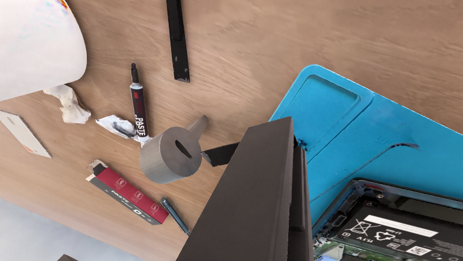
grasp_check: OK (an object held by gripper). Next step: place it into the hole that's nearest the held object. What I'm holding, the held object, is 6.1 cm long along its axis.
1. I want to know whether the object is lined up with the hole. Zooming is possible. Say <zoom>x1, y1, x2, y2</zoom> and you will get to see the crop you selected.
<zoom>160, 110, 260, 210</zoom>
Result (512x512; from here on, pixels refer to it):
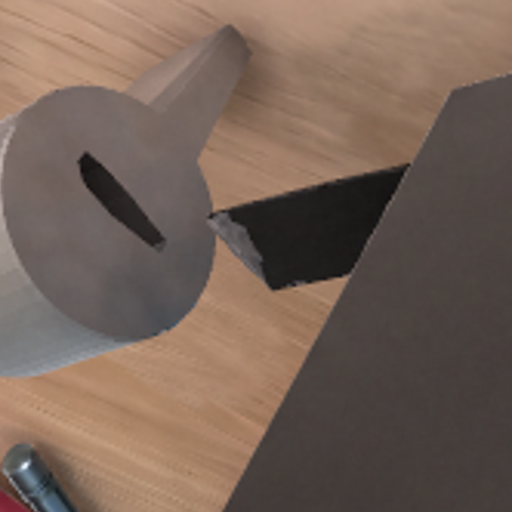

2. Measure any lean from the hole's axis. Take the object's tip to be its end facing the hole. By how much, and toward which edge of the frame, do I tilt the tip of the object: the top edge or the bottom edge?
6.2° toward the bottom edge

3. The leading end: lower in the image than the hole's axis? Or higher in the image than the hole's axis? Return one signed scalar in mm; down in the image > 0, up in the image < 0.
12.2

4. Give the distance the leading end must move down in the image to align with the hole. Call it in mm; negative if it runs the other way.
-12.2

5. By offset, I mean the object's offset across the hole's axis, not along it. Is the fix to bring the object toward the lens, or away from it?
Toward the lens, 2.8 mm.

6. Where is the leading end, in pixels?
(234, 254)

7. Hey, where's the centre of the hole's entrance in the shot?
(122, 205)

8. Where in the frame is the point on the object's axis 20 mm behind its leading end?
(354, 228)

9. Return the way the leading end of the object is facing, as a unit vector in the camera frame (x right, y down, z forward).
[-0.83, 0.26, 0.50]

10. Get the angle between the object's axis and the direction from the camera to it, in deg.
48.1°

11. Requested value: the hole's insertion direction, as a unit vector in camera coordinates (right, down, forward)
[-0.81, 0.36, 0.47]

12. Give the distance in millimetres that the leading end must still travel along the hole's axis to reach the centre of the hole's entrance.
13.3 mm

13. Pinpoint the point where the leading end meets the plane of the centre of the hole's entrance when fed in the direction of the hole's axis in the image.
(167, 279)

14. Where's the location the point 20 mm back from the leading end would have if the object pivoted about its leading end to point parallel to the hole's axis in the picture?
(351, 210)
